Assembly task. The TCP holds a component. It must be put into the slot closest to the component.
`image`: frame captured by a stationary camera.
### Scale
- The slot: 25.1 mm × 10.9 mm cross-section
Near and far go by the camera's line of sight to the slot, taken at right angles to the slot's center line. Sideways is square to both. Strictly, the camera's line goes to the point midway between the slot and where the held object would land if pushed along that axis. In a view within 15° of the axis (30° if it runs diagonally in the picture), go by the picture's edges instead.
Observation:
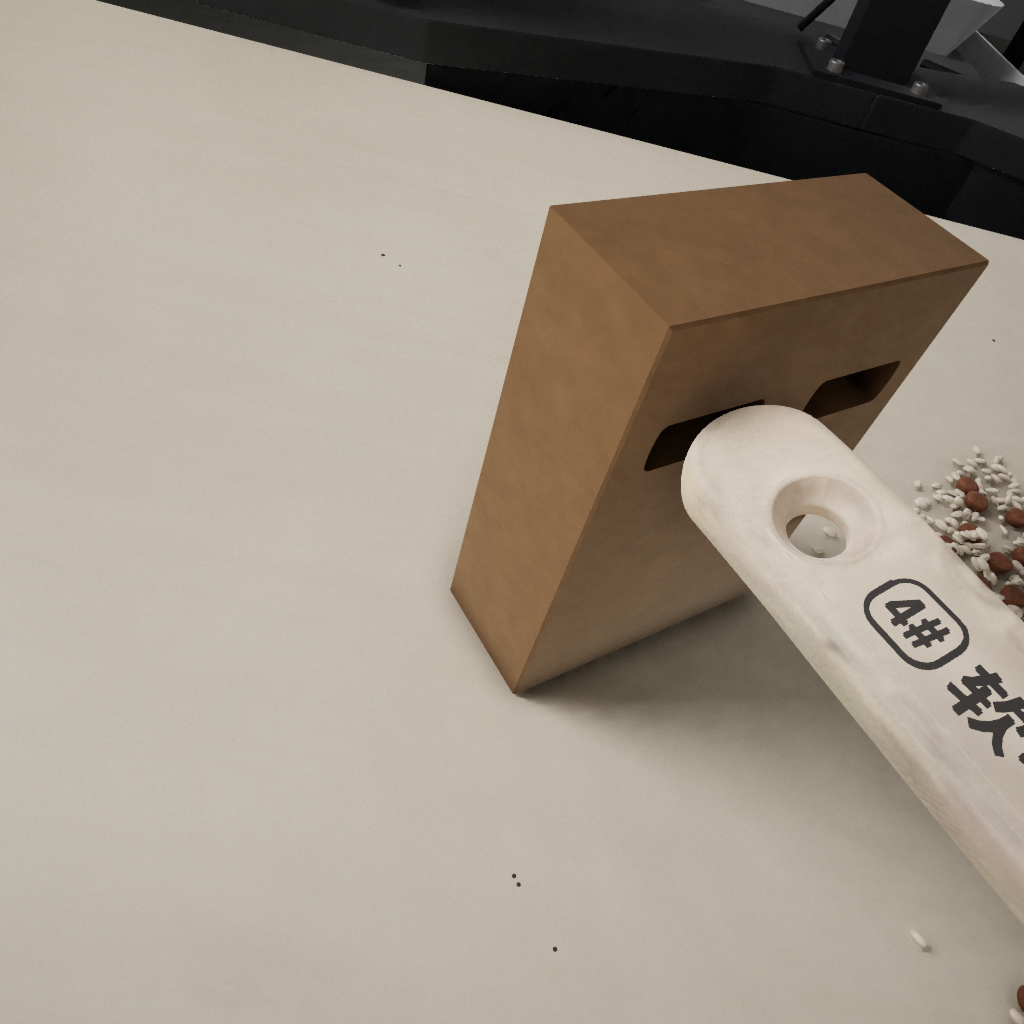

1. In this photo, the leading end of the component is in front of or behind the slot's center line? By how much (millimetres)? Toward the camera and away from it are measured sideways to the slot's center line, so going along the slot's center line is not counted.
In front, 9.7 mm
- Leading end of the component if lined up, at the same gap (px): (724, 455)
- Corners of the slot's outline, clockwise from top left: (661, 427), (769, 397), (743, 441), (639, 474)
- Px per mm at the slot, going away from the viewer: 2.5
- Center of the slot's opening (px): (705, 435)
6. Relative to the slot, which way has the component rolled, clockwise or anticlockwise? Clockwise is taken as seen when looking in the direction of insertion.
Anticlockwise
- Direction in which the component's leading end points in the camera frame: [-0.49, -0.71, 0.51]
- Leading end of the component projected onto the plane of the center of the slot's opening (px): (696, 408)
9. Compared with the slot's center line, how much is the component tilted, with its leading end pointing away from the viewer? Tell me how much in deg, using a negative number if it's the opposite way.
1
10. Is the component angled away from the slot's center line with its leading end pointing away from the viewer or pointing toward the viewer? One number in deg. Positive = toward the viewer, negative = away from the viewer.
-1
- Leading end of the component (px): (716, 429)
